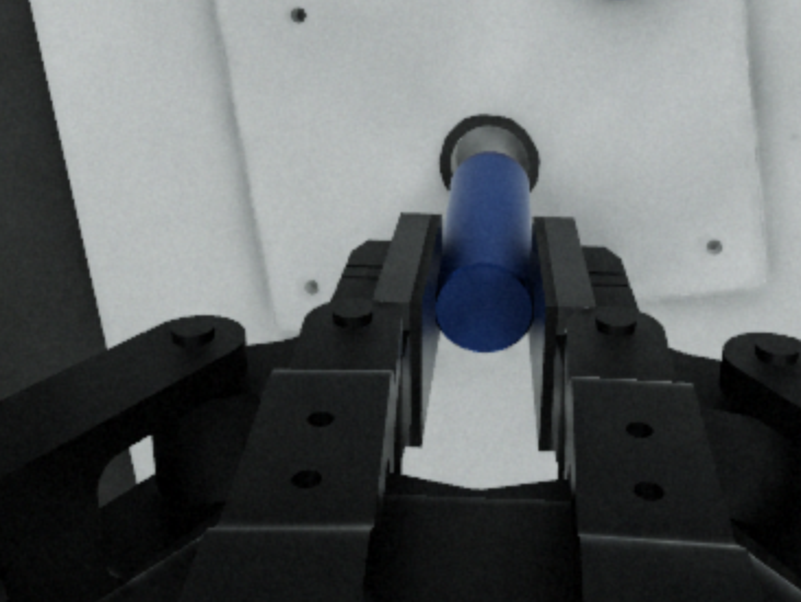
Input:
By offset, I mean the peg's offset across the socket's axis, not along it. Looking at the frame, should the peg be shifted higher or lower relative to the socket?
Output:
Higher
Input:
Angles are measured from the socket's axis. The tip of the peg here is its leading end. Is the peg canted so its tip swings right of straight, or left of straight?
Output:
Left
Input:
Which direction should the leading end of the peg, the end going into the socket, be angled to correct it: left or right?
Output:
right
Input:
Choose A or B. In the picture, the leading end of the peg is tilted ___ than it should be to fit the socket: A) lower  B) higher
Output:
B
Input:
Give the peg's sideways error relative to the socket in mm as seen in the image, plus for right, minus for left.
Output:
+2 mm
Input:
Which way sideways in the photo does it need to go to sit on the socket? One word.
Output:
left
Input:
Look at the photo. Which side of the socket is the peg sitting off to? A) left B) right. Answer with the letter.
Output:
B
